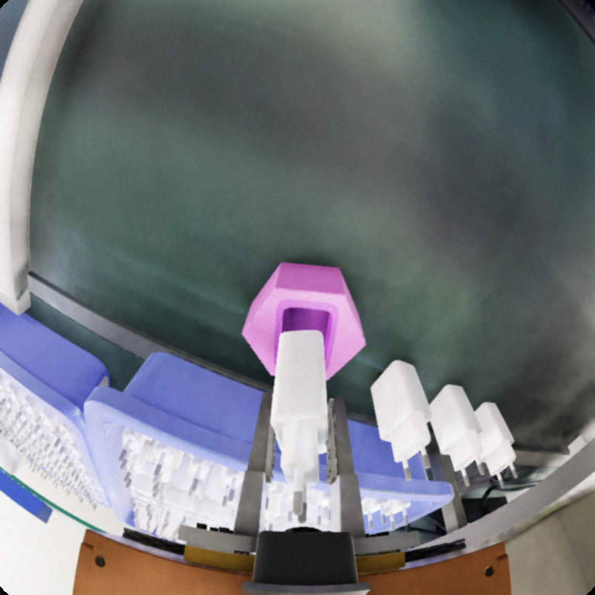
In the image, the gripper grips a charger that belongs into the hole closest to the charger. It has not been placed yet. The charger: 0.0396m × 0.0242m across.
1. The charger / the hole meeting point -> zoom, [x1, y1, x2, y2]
[160, 220, 520, 580]
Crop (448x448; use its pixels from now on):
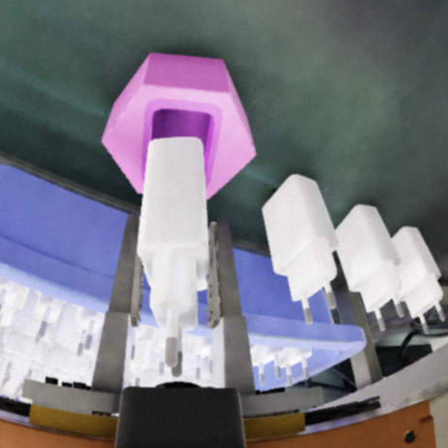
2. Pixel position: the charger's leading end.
(178, 167)
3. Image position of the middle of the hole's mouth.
(179, 149)
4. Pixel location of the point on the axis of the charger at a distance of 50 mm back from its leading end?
(176, 261)
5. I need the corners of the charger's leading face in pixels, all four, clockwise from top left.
(146, 137), (202, 133), (205, 192), (157, 195)
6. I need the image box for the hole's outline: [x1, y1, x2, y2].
[147, 106, 216, 185]
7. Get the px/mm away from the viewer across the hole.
1.7
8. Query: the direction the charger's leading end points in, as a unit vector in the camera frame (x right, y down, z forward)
[0.03, -0.57, 0.82]
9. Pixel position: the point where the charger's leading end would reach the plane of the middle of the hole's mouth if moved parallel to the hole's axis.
(178, 158)
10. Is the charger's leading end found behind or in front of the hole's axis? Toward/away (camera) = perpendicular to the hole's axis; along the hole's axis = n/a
Behind
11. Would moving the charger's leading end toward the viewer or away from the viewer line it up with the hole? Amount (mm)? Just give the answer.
Toward, 6 mm
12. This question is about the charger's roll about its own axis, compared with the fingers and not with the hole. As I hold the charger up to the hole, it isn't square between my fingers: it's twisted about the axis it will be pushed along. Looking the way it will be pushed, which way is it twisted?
Counterclockwise
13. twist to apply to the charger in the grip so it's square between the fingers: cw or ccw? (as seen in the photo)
cw
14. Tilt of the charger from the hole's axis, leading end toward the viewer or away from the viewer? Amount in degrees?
Toward, 6°
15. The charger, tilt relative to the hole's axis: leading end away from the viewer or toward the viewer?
Toward
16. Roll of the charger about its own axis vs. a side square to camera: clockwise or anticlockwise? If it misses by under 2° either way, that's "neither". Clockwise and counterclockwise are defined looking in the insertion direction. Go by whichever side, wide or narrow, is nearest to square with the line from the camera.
Anticlockwise
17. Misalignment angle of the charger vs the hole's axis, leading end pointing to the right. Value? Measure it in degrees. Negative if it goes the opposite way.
-1
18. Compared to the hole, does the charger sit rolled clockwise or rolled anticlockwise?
Anticlockwise
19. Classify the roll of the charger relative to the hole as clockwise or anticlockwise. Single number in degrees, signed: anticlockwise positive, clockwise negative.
11
